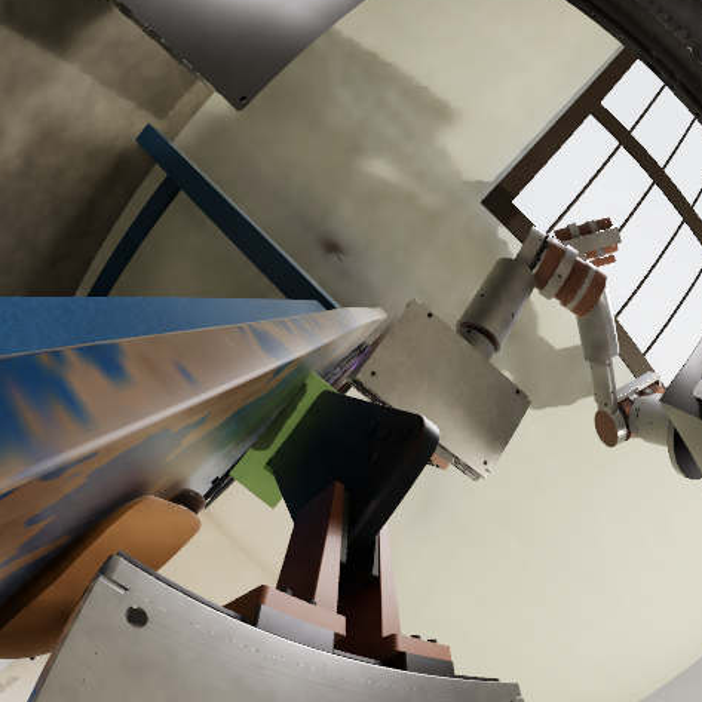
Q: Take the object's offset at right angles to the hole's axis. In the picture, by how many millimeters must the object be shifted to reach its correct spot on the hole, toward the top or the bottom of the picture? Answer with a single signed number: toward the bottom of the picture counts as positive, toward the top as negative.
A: +7 mm
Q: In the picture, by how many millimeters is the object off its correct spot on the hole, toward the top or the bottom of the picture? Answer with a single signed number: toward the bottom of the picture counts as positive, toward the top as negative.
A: -7 mm
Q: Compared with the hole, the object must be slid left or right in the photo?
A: Left
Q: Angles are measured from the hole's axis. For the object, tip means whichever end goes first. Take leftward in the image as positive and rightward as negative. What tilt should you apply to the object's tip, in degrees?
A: -9°
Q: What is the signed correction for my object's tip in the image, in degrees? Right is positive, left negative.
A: 9°
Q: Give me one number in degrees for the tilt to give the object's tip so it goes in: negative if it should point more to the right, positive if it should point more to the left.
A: -9°
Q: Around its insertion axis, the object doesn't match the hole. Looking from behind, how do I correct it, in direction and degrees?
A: Clockwise by 3°
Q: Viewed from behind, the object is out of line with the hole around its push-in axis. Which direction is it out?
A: Counterclockwise
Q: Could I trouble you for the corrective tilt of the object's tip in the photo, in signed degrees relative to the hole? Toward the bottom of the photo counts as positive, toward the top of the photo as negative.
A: +9°
